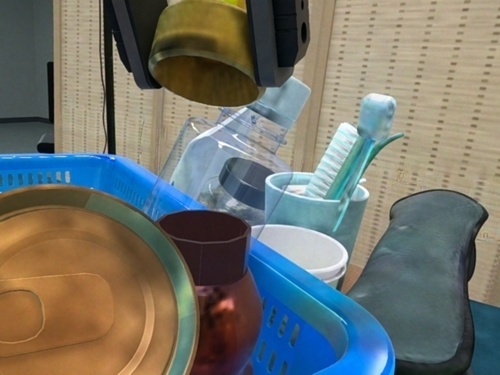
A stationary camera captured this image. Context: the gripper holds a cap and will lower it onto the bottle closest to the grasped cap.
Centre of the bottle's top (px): (204, 224)
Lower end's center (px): (206, 84)
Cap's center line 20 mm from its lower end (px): (217, 32)
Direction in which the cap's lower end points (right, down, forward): [-0.17, 0.96, -0.20]
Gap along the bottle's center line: 50 mm
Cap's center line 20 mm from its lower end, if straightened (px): (210, 22)
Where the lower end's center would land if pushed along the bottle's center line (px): (198, 220)
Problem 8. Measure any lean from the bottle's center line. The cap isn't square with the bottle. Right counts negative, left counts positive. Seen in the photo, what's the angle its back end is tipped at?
-8°
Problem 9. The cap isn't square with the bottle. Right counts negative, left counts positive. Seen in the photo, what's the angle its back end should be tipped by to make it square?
8°
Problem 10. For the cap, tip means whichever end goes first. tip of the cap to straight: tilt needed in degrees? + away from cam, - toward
+26°
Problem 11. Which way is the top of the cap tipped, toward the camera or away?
away
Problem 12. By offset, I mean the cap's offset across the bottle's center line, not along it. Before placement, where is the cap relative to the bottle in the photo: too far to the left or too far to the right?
It's too far to the left.
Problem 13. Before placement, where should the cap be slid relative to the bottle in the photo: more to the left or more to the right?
It should be slid more to the right.
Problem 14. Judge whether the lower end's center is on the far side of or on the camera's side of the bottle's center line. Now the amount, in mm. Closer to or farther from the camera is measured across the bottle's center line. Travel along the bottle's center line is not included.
4 mm to the far side
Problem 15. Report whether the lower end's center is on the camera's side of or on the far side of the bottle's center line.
Far side
